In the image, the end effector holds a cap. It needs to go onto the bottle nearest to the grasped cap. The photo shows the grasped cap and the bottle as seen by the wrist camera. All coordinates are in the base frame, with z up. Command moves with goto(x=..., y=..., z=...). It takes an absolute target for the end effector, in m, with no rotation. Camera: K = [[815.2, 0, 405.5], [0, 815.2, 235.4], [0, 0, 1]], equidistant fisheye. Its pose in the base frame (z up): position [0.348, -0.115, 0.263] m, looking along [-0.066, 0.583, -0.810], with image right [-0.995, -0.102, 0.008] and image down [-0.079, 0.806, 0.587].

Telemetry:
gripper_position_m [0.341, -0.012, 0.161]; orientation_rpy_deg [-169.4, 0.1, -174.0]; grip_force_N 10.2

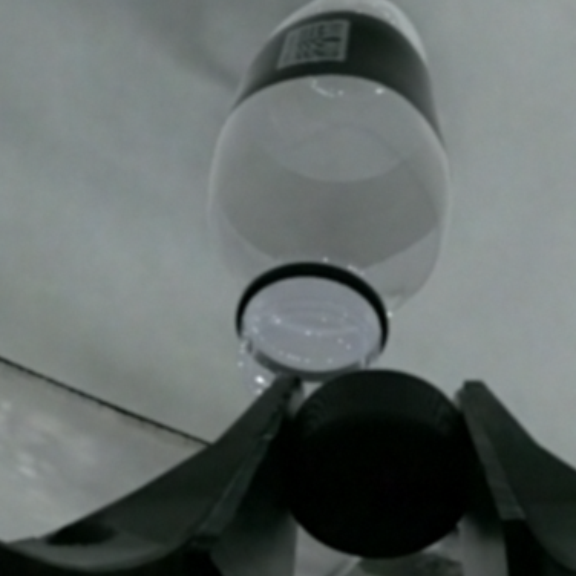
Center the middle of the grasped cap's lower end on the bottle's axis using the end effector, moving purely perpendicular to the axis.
goto(x=0.355, y=-0.009, z=0.161)
